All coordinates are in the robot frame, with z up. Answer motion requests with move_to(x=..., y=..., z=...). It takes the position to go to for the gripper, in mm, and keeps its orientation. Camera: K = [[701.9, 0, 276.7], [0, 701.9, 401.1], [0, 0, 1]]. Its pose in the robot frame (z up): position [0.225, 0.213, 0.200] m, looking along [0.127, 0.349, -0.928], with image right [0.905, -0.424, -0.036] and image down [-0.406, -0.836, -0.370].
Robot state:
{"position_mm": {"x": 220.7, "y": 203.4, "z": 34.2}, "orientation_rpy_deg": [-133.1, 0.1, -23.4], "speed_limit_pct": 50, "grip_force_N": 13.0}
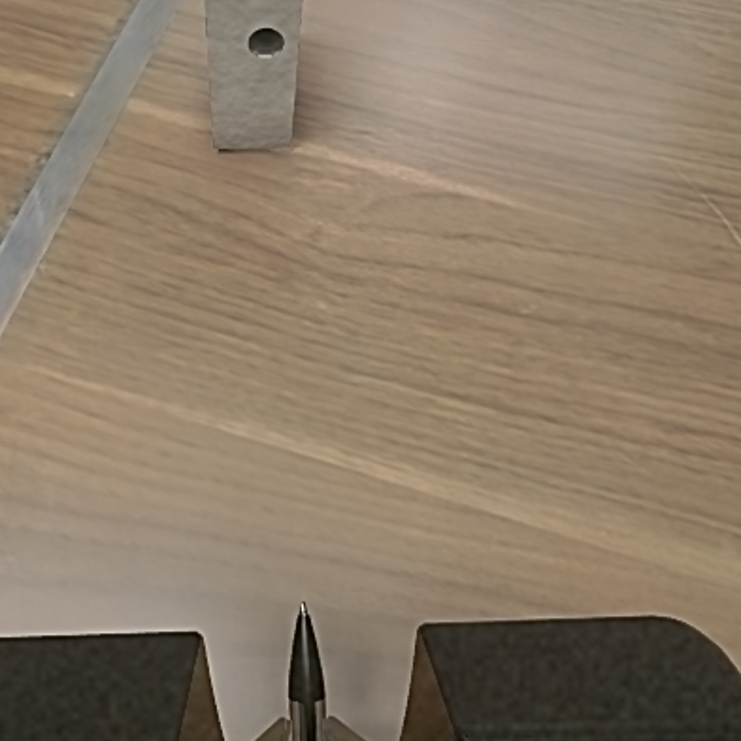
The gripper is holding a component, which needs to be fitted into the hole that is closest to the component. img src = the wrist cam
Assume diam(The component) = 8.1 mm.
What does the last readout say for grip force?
13.0 N

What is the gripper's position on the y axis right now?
203.4 mm

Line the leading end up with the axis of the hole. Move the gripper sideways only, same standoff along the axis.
move_to(x=218.9, y=204.1, z=36.8)
